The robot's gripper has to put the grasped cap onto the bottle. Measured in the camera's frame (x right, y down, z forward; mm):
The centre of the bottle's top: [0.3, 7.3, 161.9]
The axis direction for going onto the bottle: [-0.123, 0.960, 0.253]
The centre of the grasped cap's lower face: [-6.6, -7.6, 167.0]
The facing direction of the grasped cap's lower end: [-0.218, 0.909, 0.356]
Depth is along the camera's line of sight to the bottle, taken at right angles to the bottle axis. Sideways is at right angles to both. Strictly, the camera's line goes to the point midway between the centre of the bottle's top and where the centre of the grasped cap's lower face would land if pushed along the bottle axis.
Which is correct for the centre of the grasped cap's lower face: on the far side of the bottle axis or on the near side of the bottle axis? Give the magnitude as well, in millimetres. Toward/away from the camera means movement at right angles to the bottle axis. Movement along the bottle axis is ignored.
far side, 9 mm

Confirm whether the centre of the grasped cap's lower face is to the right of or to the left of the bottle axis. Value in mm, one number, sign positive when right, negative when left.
-9

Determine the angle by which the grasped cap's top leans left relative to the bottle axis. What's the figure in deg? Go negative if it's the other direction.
-6

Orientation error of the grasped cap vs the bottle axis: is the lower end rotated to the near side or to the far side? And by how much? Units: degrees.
far side, 6 deg
